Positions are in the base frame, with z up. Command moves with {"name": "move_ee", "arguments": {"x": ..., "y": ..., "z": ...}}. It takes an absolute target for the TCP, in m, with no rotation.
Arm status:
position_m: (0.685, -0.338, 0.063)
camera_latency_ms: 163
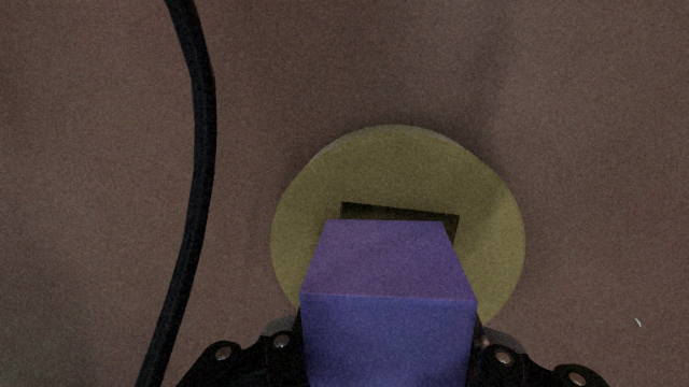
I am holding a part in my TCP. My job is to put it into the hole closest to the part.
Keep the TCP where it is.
{"name": "move_ee", "arguments": {"x": 0.685, "y": -0.338, "z": 0.063}}
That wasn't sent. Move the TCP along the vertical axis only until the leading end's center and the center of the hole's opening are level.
{"name": "move_ee", "arguments": {"x": 0.685, "y": -0.338, "z": 0.054}}
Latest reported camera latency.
163 ms
